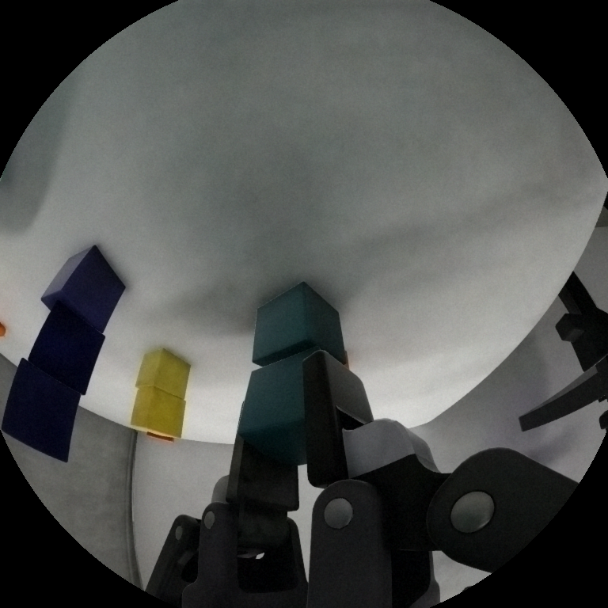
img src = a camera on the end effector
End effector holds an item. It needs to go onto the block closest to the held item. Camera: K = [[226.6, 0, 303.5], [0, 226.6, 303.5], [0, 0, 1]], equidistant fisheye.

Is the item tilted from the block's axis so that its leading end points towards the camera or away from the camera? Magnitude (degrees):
away, 23 deg

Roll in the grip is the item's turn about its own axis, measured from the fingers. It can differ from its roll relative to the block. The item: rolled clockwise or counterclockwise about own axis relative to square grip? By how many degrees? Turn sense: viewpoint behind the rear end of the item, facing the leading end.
clockwise, 15 deg

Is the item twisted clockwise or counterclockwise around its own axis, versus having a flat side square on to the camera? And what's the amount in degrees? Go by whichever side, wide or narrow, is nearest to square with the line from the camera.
counterclockwise, 28 deg

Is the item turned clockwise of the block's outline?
Yes.

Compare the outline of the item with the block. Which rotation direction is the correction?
Counterclockwise

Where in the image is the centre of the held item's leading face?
(300, 382)

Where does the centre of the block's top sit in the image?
(300, 364)

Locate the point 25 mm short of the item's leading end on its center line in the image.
(300, 445)

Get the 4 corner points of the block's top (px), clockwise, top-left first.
(250, 362), (307, 338), (348, 364), (295, 381)

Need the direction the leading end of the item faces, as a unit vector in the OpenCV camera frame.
[-0.01, -0.45, 0.89]

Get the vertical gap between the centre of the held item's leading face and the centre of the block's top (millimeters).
7.1 mm

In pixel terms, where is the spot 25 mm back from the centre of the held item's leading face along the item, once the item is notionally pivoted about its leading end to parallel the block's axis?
(303, 453)

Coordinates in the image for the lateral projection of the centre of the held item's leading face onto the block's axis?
(301, 382)

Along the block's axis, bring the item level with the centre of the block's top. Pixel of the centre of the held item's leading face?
(300, 364)

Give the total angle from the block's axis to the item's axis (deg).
23 deg
